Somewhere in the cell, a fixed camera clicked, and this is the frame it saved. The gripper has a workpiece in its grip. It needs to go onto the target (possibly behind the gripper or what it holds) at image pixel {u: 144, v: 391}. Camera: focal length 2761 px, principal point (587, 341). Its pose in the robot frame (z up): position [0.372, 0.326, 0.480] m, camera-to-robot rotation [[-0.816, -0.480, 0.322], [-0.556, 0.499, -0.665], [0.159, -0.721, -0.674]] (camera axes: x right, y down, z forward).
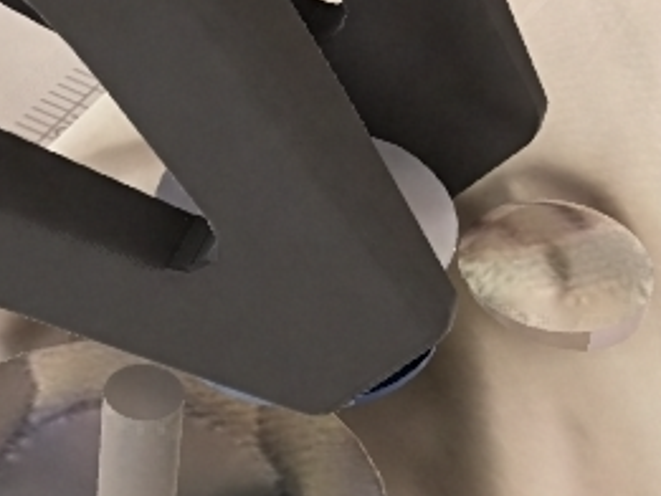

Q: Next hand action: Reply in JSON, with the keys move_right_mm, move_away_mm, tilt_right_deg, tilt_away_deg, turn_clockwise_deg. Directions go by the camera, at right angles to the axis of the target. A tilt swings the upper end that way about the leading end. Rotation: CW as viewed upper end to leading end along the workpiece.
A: {"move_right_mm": -10.0, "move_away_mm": -6.7, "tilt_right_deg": 0, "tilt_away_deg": 0, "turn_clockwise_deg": 0}

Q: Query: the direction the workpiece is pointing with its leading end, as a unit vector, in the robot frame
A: [0.00, 0.00, -1.00]

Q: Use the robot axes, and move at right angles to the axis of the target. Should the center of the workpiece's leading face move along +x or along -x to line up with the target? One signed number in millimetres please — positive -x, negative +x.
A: -4.2

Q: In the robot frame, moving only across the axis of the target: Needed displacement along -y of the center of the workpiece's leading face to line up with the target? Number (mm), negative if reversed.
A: -11.3

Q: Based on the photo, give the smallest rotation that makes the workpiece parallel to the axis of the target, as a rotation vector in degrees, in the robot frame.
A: [0, 0, 0]

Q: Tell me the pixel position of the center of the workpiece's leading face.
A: (296, 305)

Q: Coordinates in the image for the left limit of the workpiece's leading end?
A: (147, 291)

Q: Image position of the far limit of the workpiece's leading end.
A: (303, 209)

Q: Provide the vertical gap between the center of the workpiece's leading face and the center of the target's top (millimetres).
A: 3.4 mm

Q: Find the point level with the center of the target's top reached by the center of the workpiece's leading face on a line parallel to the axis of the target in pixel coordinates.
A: (292, 339)

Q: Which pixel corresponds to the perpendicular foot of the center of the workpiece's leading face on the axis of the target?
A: (146, 357)
